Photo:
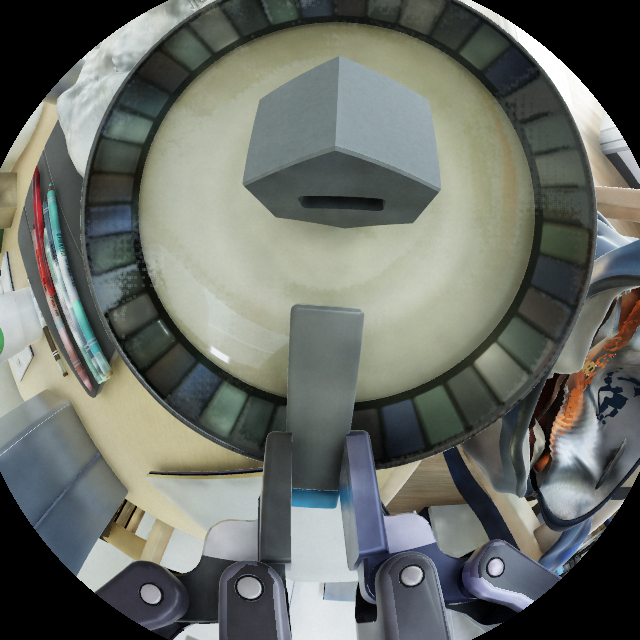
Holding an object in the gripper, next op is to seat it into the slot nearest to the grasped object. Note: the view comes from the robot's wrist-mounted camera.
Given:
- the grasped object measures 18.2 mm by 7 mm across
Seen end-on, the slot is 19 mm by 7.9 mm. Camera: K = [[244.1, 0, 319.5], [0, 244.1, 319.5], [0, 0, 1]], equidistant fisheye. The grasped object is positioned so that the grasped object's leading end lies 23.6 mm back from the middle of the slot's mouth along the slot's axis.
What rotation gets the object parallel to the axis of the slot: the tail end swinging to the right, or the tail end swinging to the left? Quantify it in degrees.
Right, 0.7°
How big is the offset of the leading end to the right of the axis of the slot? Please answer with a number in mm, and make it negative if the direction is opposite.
-2
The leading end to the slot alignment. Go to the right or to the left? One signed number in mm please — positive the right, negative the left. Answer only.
+2
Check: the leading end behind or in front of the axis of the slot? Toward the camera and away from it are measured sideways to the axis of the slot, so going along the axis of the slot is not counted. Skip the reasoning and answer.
Behind
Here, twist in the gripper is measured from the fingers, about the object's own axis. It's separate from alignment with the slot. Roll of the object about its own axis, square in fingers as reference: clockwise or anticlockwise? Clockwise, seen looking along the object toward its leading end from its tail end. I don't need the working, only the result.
Anticlockwise
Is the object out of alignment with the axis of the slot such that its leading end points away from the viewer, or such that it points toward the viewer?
Toward
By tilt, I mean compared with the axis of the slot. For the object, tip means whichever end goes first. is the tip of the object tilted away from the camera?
no
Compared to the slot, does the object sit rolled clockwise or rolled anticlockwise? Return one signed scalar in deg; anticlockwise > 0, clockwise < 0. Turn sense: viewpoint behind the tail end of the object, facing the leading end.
-7.2
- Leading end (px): (327, 305)
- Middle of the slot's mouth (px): (341, 203)
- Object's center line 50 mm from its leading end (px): (315, 463)
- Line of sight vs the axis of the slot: 68.4°
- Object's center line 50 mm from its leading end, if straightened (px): (316, 468)
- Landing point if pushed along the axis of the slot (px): (333, 214)
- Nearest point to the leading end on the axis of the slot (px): (336, 307)
